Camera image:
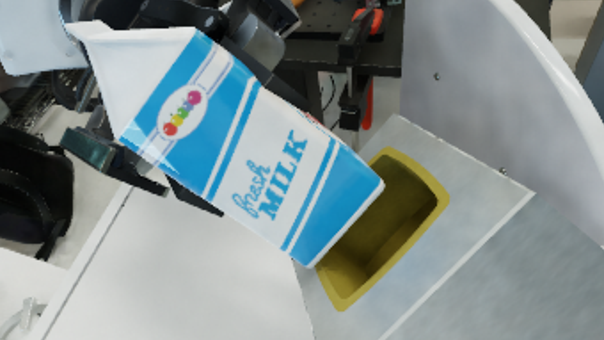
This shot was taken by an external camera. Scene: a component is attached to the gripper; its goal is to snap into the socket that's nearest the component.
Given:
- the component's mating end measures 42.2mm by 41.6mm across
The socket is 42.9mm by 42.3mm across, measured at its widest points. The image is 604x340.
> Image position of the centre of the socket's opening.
(365, 219)
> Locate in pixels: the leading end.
(330, 203)
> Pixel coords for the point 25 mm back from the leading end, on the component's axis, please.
(278, 165)
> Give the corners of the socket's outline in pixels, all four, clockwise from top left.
(385, 148), (448, 199), (340, 309), (308, 232)
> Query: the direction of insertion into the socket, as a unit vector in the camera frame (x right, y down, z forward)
[0.79, 0.59, 0.14]
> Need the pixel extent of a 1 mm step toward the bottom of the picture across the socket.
3.1
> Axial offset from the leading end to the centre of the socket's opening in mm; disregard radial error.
2.4 mm
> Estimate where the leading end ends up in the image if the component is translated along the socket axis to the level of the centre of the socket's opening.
(335, 207)
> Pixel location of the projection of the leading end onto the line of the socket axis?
(359, 214)
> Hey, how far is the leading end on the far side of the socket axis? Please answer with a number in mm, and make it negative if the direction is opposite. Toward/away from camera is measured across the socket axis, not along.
19.9
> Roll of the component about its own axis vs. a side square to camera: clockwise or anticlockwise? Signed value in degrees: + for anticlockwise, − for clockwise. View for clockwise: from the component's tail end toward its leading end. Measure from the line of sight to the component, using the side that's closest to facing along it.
-10
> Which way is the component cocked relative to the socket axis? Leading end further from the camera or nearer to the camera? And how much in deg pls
3° further
